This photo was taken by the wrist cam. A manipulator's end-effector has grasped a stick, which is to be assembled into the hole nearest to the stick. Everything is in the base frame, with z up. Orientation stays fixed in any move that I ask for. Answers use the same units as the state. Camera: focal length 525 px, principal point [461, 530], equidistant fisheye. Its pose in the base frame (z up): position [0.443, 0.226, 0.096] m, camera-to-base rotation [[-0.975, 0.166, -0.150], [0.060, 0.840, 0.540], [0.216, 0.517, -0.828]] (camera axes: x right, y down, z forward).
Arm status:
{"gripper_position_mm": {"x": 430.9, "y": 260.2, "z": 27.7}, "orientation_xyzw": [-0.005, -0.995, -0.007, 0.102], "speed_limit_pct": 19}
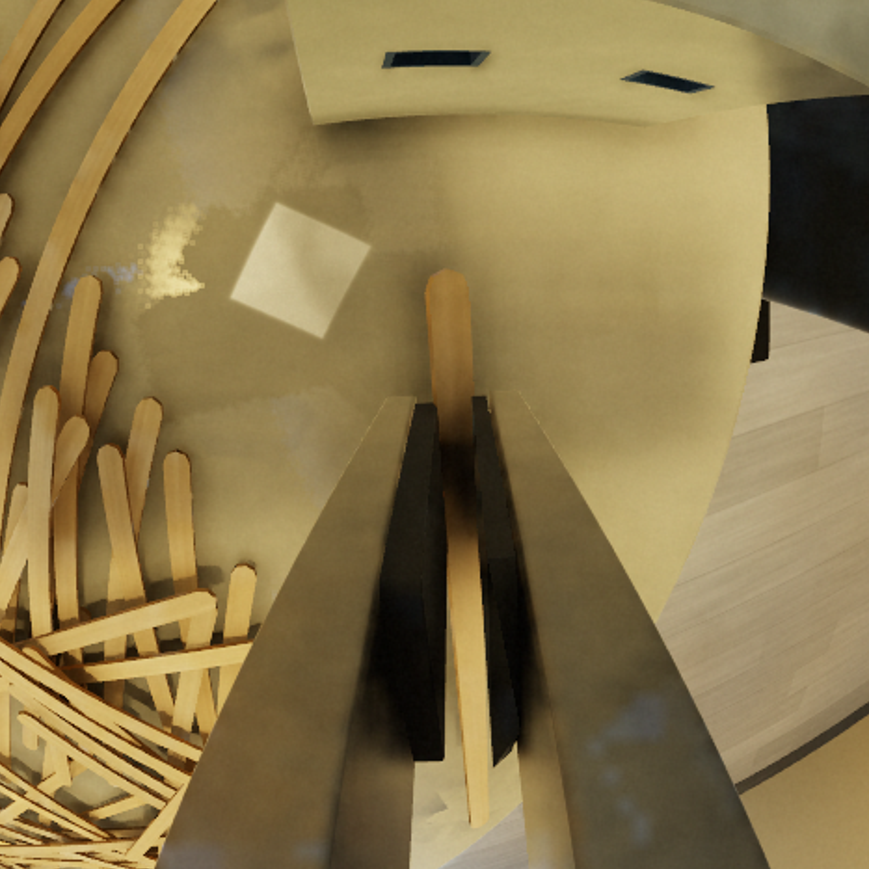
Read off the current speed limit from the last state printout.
19%
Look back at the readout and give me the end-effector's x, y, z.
{"x": 430.9, "y": 260.2, "z": 27.7}
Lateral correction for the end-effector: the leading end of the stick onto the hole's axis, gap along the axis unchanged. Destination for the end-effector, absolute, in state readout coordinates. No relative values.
{"x": 431.2, "y": 260.2, "z": 31.6}
